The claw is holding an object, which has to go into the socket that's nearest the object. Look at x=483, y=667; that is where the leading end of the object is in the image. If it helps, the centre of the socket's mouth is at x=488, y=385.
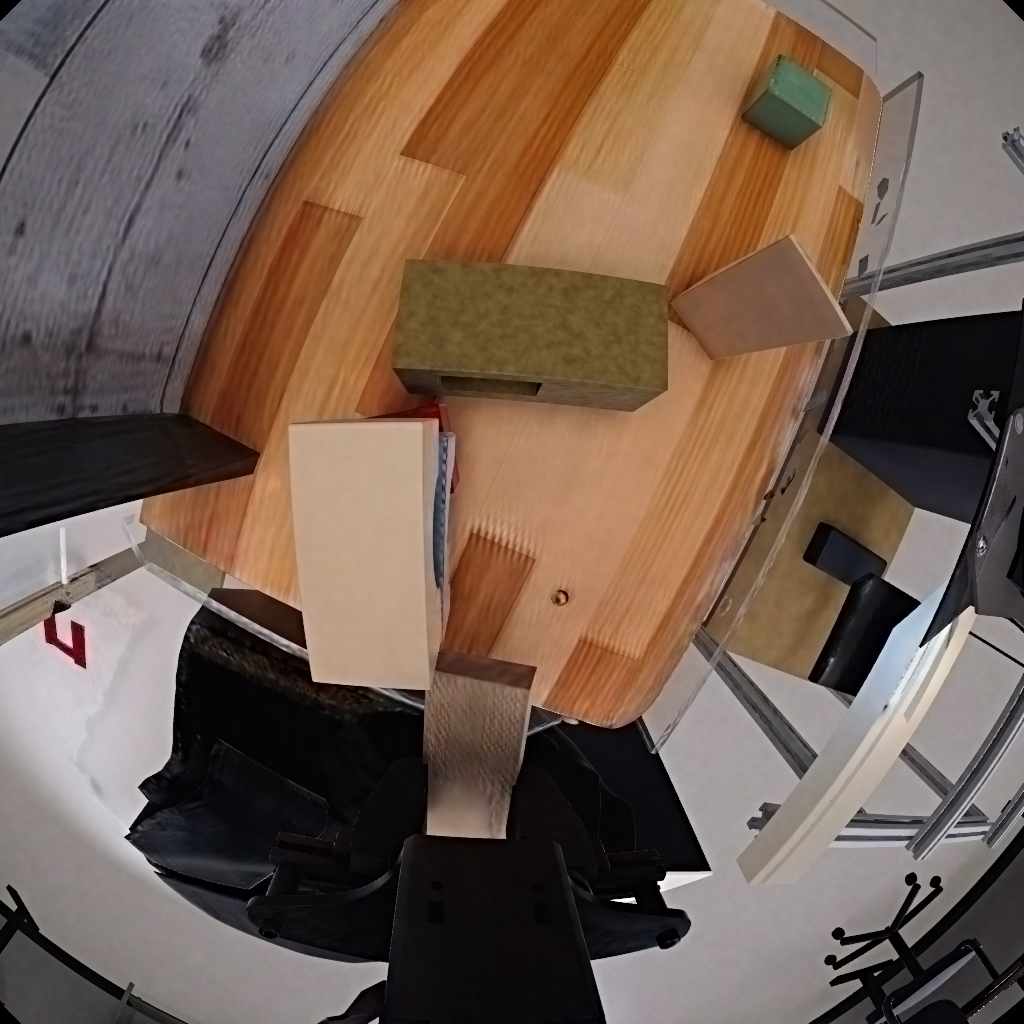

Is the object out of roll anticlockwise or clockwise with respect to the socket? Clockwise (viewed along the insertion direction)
Anticlockwise
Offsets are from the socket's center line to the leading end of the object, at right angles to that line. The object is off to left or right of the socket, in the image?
Right
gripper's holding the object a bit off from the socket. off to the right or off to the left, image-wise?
to the right
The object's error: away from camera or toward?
Toward the camera.
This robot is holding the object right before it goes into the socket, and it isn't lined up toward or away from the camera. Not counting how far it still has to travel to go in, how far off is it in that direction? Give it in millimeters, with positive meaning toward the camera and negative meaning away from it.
+15 mm
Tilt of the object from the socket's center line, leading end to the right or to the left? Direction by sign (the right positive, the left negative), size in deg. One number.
1.4
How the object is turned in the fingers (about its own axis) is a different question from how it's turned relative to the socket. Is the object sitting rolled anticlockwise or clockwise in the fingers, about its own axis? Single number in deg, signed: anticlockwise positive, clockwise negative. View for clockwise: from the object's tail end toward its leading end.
15.8
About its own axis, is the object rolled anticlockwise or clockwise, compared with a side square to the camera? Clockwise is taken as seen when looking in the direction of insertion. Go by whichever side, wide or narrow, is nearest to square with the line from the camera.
Anticlockwise
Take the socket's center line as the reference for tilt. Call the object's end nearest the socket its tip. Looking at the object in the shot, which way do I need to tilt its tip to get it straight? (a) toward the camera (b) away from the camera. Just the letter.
b
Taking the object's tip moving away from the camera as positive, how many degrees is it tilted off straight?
-10.8°
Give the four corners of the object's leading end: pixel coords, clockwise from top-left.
x=442, y=647, x=538, y=665, x=530, y=690, x=425, y=669
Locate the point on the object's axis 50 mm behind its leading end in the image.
x=471, y=794
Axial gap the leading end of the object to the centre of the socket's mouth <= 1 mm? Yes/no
No
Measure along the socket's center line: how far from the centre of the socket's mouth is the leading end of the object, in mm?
82 mm
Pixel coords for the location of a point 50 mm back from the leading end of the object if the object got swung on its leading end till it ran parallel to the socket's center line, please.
x=475, y=812
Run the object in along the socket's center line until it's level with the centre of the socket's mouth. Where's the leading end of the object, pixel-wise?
x=504, y=373
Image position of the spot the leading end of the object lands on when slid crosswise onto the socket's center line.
x=469, y=651
